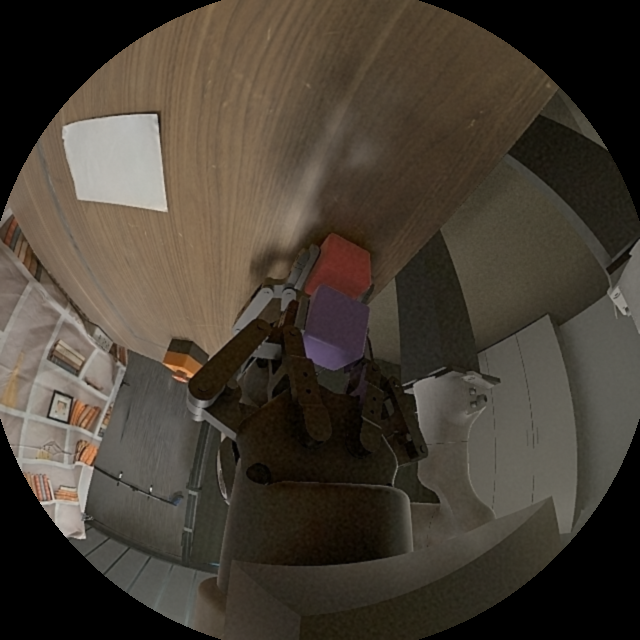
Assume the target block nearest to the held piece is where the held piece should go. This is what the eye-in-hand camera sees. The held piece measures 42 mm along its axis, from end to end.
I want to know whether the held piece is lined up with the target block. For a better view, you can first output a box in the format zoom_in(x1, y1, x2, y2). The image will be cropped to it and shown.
zoom_in(280, 230, 430, 380)
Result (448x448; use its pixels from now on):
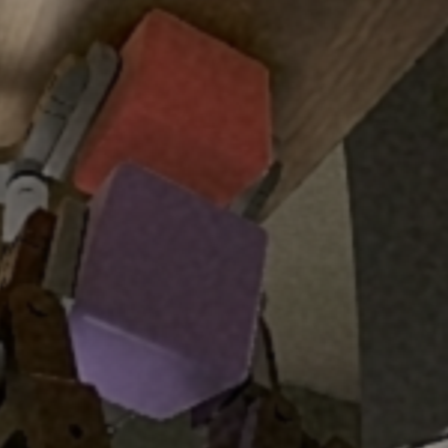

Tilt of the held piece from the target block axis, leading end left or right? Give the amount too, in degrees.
right, 7°

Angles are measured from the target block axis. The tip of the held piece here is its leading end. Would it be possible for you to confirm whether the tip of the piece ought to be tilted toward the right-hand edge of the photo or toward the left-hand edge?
It ought to be tilted toward the left-hand edge.

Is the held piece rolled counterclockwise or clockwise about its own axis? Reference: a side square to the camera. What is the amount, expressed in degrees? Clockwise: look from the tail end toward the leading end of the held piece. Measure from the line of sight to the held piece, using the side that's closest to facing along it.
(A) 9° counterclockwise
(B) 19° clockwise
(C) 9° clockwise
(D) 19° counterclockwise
B

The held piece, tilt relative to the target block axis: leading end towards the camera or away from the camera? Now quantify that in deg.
0°

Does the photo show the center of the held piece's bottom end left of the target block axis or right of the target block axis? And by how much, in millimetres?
right, 0.1 mm
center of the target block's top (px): [167, 178]
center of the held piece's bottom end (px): [162, 229]
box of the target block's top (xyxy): [70, 104, 272, 239]
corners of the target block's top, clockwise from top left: [138, 104], [272, 169], [190, 239], [70, 188]
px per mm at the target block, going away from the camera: 2.3
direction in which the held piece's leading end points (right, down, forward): [0.24, -0.82, 0.51]
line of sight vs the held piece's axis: 55°
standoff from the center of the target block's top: 17.3 mm
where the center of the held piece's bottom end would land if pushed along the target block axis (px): [168, 178]
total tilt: 7°
